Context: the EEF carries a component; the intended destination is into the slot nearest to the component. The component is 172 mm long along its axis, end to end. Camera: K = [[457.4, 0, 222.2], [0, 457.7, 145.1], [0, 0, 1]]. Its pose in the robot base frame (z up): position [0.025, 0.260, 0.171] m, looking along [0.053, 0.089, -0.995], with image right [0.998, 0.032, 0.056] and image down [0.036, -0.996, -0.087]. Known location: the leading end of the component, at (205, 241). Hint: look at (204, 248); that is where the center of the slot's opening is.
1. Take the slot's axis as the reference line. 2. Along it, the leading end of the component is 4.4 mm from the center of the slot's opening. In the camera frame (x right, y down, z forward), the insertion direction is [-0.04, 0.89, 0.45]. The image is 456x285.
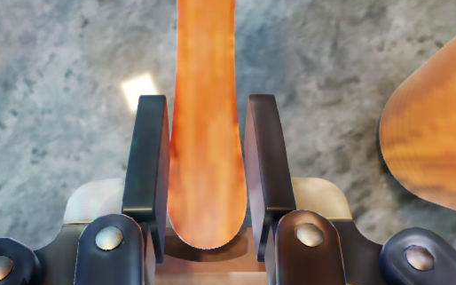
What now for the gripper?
Tilt the component's rear end 8.9° farther from the camera, pivoting on its leading end. Shift the component 1.9 mm farther from the camera. Then guide it straight in.
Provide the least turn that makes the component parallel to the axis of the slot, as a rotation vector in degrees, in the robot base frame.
[-9, 0, 0]
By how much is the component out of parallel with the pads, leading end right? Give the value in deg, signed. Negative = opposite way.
-1.2
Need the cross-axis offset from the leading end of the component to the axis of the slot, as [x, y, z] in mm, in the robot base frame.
[-0.2, 1.0, -1.7]
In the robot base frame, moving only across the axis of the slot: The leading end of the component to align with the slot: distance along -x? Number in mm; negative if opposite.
0.2
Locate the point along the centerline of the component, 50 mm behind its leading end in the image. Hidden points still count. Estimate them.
(209, 109)
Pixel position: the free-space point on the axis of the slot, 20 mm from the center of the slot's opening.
(205, 197)
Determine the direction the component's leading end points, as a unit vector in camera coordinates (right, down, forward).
[-0.04, 0.81, 0.59]
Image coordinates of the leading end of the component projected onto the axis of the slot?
(204, 237)
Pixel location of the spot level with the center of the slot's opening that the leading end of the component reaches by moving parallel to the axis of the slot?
(205, 252)
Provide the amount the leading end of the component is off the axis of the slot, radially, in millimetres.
2.0 mm
